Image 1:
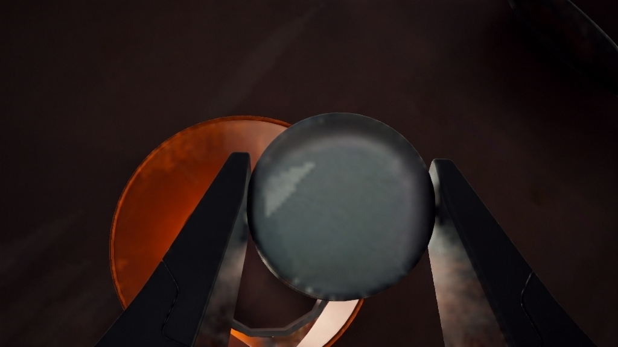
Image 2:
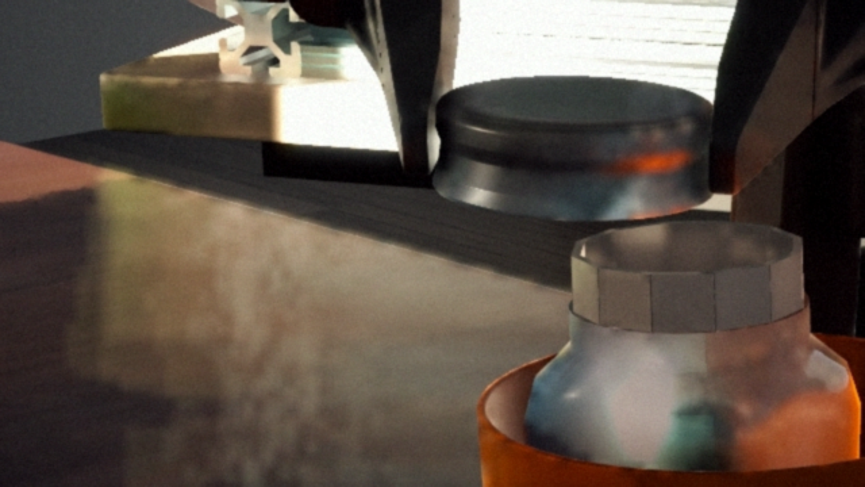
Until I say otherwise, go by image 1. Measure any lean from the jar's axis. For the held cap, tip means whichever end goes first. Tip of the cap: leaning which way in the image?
Right

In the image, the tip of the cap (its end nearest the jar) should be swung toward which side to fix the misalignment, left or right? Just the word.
left

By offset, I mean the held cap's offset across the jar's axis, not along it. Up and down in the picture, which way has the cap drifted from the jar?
Up

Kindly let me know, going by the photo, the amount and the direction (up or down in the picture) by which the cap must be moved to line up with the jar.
Down, 12 mm

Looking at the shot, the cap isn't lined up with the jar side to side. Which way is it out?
Right

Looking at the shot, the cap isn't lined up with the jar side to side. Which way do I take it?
Left

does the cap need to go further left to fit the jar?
yes
